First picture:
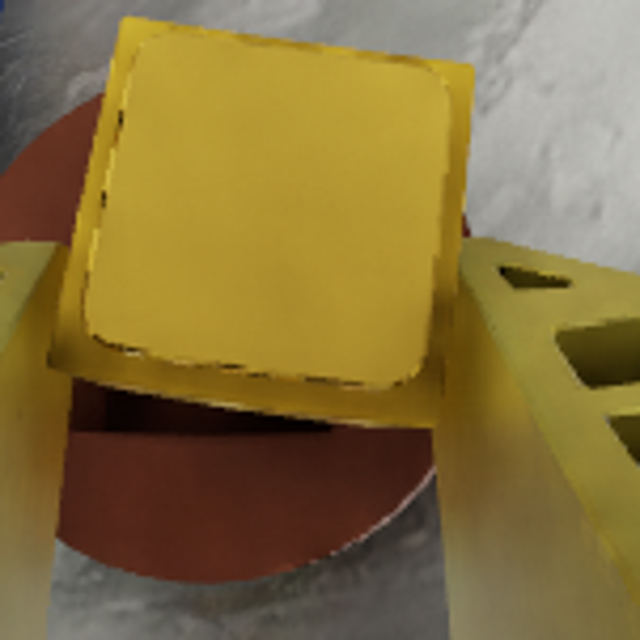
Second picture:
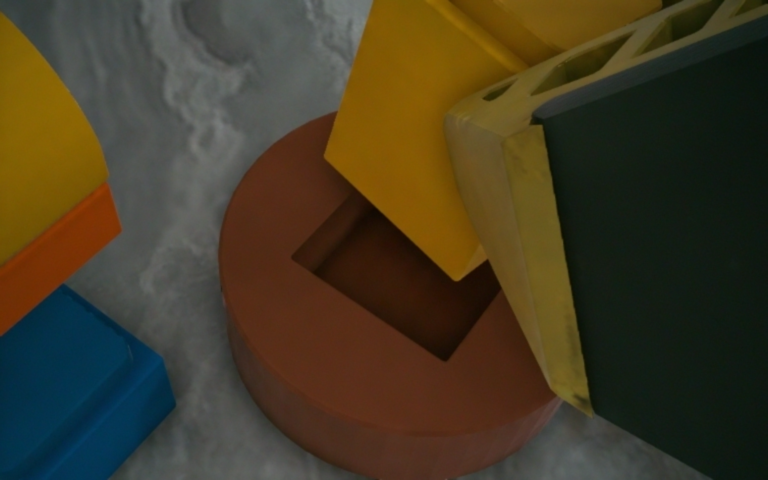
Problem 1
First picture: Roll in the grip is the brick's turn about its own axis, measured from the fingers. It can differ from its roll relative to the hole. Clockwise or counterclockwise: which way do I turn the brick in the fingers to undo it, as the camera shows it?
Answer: counterclockwise
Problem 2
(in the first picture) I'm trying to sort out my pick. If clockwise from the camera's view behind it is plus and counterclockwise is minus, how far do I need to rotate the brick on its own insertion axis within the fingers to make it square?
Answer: -9°
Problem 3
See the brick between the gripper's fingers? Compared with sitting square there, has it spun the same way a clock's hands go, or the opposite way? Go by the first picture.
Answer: It has spun the same way as a clock's hands, by 9°.
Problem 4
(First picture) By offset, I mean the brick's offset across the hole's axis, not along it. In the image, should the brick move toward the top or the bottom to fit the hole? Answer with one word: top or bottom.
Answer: bottom
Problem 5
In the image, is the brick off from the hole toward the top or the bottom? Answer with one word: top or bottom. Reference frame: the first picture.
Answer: top
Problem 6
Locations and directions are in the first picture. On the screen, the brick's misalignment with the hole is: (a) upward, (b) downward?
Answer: (a) upward
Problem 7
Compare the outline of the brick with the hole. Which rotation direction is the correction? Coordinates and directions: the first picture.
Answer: Counterclockwise
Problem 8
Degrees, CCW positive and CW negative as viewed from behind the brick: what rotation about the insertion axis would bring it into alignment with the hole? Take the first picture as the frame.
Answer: 10°
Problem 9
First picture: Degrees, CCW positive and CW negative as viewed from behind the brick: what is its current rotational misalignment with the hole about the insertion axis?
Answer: -10°
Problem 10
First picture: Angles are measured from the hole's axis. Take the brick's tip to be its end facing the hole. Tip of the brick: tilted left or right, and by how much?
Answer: Left by 10°
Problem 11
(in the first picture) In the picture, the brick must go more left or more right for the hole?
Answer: More left
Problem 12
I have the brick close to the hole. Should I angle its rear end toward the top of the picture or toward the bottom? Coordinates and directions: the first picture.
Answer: Top
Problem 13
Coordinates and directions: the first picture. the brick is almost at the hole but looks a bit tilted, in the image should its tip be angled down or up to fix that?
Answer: its tip should be angled down.
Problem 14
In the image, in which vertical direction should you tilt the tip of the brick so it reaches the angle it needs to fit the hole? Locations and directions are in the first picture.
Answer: Down
